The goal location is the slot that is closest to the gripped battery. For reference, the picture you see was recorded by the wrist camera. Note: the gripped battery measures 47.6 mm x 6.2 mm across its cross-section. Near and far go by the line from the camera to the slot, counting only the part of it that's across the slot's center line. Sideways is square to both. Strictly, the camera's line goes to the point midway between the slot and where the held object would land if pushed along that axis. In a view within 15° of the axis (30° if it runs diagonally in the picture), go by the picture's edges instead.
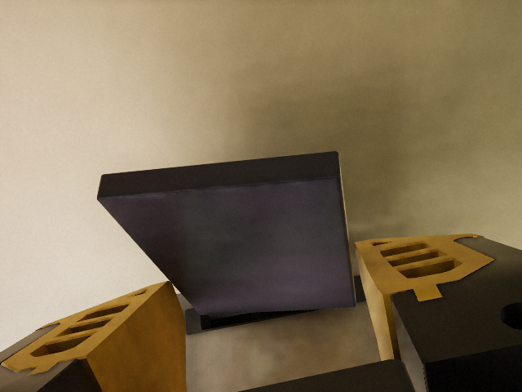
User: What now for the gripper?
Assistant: Roll the gripped battery 8 degrees counterclockwise, as seen from its back end. Then slide it straight in.
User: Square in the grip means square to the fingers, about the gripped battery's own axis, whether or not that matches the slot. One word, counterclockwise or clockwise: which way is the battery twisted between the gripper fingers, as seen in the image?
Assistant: clockwise
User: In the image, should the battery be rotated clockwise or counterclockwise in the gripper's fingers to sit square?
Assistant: counterclockwise
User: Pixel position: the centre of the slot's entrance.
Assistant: (276, 304)
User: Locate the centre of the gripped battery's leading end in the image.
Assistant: (276, 302)
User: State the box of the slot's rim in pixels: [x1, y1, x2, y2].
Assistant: [199, 278, 356, 330]
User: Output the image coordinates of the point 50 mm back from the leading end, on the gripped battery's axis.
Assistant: (238, 225)
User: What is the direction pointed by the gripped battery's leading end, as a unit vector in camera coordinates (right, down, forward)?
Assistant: [0.19, 0.51, 0.84]
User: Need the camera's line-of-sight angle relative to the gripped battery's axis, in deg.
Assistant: 22 degrees
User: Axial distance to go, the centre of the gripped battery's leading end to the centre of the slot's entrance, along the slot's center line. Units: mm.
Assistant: 2.9 mm
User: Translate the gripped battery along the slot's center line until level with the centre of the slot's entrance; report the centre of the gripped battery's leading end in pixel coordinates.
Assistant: (277, 305)
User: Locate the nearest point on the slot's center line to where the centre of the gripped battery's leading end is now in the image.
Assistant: (274, 301)
